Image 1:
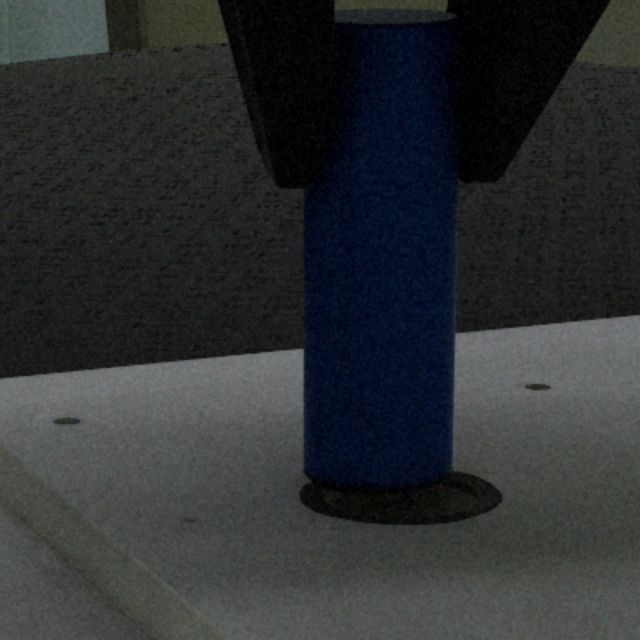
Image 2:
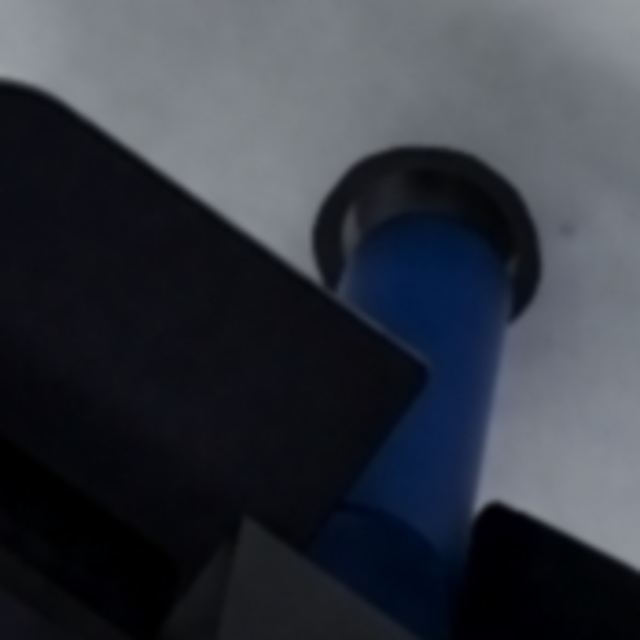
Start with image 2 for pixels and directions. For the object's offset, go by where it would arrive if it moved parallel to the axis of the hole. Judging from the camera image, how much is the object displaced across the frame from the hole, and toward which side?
1.0 mm toward the right

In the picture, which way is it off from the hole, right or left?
right

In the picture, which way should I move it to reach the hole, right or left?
left

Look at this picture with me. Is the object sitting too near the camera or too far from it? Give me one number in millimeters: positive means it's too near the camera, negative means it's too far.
-2.9 mm

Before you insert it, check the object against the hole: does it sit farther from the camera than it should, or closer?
Farther

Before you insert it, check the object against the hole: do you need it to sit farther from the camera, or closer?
Closer
